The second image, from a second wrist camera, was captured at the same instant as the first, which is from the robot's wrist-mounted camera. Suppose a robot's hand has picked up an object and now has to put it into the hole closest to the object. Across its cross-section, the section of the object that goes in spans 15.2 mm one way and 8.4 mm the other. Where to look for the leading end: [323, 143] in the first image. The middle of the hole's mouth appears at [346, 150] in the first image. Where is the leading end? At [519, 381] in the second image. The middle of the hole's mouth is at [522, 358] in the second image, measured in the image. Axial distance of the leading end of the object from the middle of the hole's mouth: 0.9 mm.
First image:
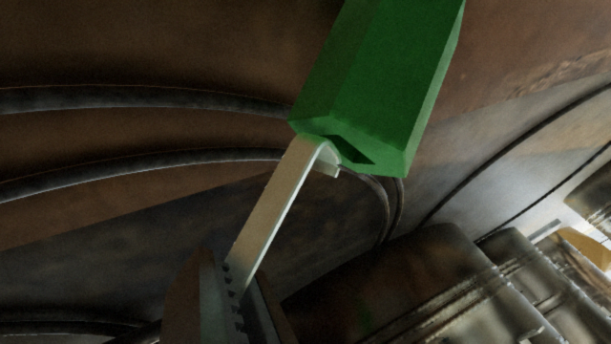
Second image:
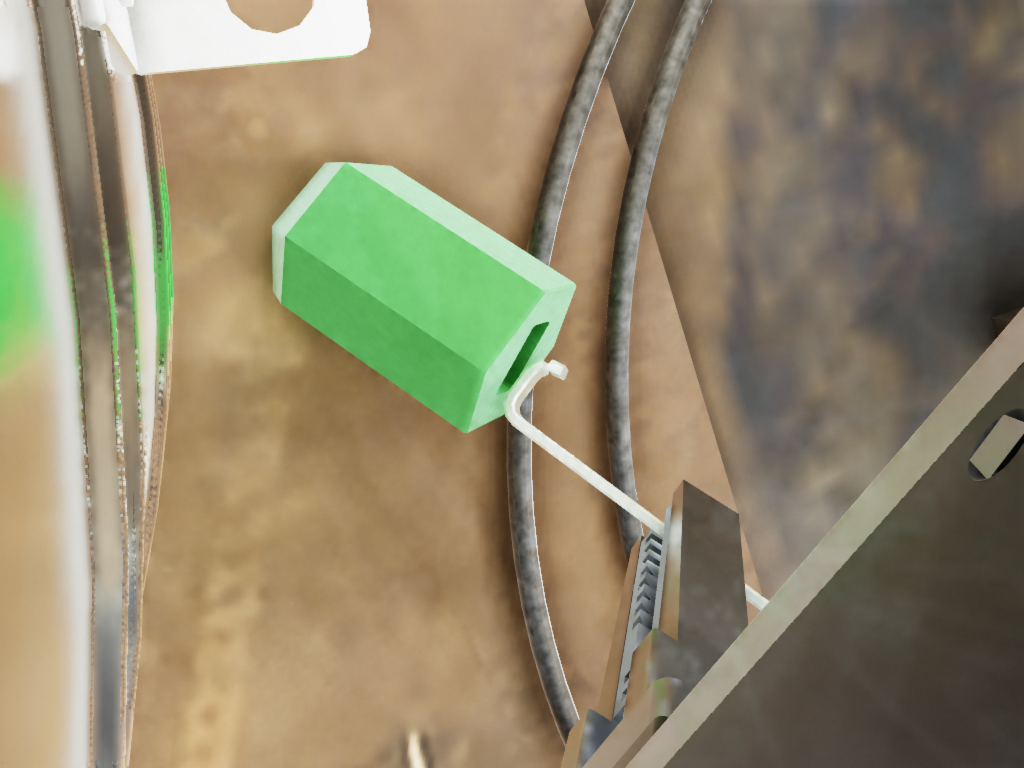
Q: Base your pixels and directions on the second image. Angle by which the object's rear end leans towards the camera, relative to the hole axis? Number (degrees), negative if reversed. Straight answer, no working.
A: -3
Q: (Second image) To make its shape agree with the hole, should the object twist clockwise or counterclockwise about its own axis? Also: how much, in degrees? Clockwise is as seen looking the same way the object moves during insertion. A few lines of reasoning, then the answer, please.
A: Across its leading end, its midline runs from [500, 407] to [537, 356]
Matched to the hole, that would run from [503, 406] to [535, 356]
So it's rolled about 21° clockwise
Answer: counterclockwise, 21 deg
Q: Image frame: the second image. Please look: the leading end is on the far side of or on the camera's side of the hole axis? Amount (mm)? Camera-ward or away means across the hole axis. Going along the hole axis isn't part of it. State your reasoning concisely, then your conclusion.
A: The second image: leading end at [519, 381], hole at [522, 358]
The first image: leading end at [323, 143], hole at [346, 150]
Let g be the gap along the axis, d the offset away from the second image's camera, and s the offset downward in the second image
s ≈ 4.1 mm
In the second image it looks 2.0 mm out along the axis: 0.97 g + 0.23 d = 2.0
In the first image it looks -6.2 mm across the axis (right is positive): -0.85 d - 0.53 s = -6.2
Solving: g = 0.9 mm, d = 4.7 mm
Answer: far side, 4.7 mm
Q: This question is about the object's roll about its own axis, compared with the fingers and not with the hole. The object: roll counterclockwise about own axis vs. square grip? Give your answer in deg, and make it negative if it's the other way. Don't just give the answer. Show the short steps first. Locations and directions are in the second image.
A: Across its leading end, its midline runs from [500, 407] to [537, 356]
Square in the fingers, that would run from [504, 406] to [534, 357]
So it's rolled about 24° clockwise
Answer: -24
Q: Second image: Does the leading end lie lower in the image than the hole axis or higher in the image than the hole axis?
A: lower
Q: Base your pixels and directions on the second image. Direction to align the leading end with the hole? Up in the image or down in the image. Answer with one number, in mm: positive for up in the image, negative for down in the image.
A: 4.1
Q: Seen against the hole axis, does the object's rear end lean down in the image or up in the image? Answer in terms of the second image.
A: down
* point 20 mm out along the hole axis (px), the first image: [316, 218]
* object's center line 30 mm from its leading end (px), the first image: [269, 245]
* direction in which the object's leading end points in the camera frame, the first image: [0.46, -0.87, 0.19]
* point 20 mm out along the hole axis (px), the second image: [609, 416]
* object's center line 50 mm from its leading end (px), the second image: [732, 538]
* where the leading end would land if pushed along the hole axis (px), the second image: [515, 379]
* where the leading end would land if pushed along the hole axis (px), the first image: [325, 140]
